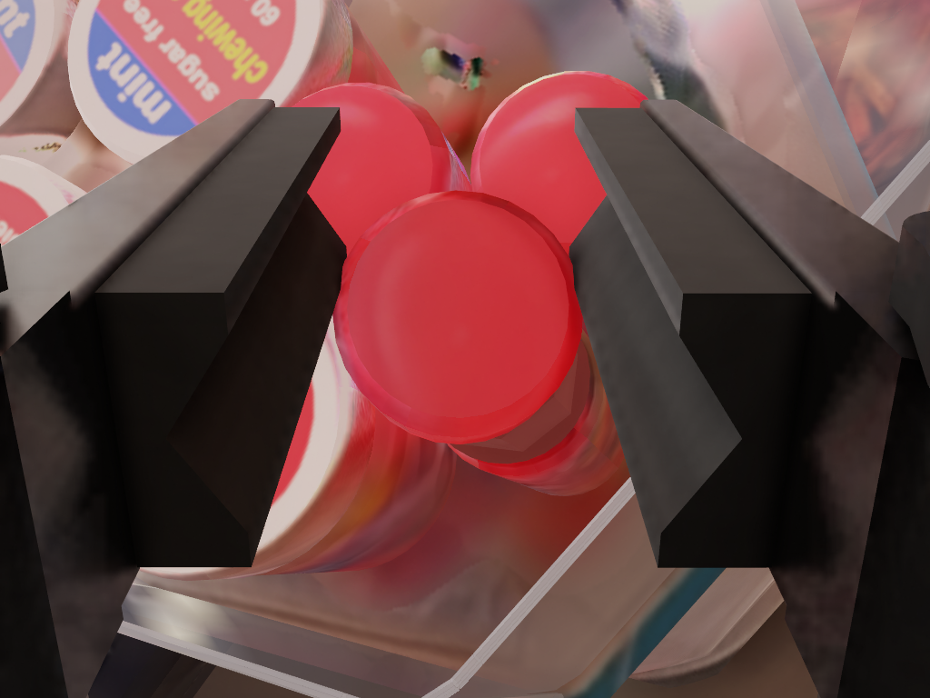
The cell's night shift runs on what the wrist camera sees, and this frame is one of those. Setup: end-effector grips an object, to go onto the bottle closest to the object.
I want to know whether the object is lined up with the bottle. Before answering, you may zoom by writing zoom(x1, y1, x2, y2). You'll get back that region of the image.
zoom(280, 130, 650, 500)
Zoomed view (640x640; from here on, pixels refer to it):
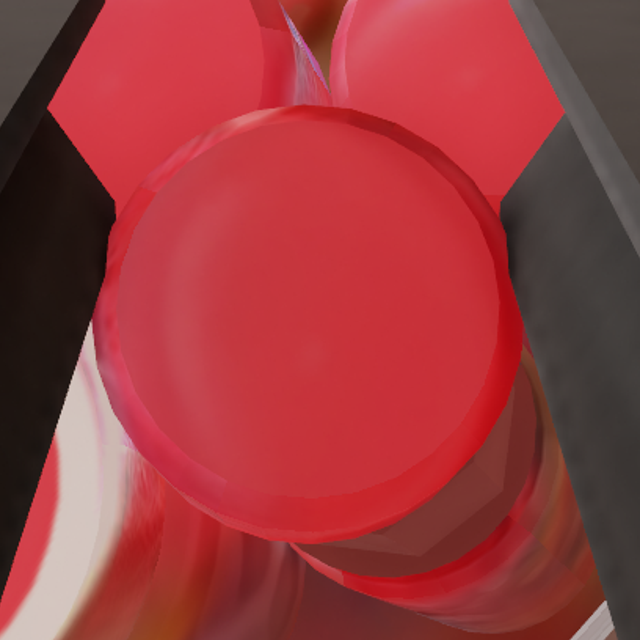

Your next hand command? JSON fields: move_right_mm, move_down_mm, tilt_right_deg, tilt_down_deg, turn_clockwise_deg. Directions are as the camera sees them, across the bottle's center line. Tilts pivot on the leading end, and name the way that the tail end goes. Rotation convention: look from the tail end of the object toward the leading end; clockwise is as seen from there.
{"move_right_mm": 1.3, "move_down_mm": 1.7, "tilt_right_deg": -14, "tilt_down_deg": -3, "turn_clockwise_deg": 0}

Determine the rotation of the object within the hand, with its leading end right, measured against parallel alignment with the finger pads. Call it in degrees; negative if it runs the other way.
0

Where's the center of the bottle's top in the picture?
(344,390)

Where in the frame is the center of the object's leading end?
(308,353)

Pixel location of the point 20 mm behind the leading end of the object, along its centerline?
(308,304)

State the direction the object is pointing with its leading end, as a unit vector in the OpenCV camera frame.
[-0.01, 0.14, 0.99]

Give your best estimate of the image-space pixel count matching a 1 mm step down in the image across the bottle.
12.3

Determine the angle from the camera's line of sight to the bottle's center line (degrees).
17°

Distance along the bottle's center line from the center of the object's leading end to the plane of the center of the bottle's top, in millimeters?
6.9 mm

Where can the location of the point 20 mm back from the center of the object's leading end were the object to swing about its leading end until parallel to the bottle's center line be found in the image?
(235,289)

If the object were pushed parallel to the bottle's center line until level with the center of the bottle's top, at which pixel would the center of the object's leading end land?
(328,371)

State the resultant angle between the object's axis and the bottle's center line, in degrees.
14°
